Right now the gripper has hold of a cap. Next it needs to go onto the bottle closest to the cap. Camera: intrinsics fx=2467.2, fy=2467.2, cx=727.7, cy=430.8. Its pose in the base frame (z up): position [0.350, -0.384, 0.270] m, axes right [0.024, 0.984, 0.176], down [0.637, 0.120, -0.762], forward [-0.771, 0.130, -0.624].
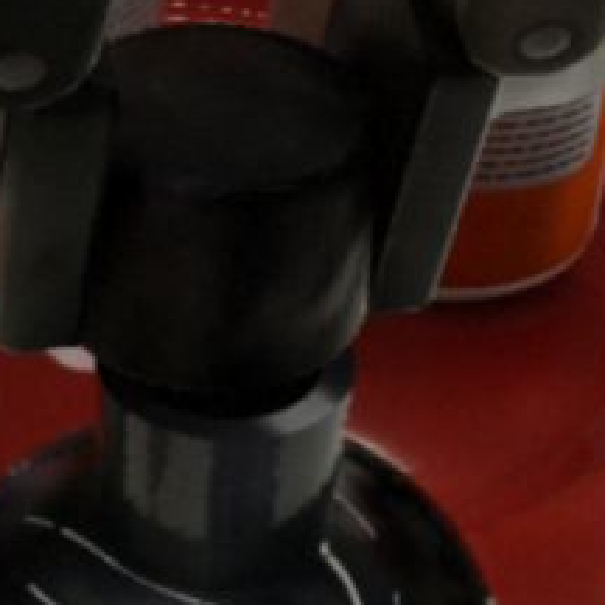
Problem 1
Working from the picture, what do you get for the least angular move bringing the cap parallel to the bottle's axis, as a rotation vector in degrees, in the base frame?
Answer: [-1, -1, 0]
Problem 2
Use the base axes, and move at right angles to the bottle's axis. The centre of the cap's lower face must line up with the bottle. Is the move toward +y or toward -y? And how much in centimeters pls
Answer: +y, 0.21 cm
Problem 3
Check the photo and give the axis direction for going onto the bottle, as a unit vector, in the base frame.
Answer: [0.00, 0.00, -1.00]
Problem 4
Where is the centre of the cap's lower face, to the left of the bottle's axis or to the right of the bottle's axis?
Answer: left
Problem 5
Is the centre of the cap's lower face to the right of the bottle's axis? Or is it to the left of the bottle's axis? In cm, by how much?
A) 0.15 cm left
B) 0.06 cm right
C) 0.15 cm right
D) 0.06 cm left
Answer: A
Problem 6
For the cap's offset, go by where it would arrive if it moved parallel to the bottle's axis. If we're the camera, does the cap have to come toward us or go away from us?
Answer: toward us
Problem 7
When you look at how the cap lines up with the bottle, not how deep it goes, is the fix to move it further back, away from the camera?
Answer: No
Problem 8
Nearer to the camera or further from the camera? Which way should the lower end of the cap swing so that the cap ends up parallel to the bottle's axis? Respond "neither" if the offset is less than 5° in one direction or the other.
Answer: neither
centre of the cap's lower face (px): (212, 296)
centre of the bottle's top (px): (226, 358)
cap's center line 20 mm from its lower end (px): (219, 107)
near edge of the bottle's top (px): (222, 441)
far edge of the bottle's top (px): (230, 281)
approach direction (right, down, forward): [-0.18, 0.76, 0.62]
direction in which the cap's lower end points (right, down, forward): [-0.16, 0.75, 0.64]
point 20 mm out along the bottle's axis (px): (238, 168)
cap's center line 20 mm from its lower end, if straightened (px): (223, 104)
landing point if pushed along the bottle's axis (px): (211, 314)
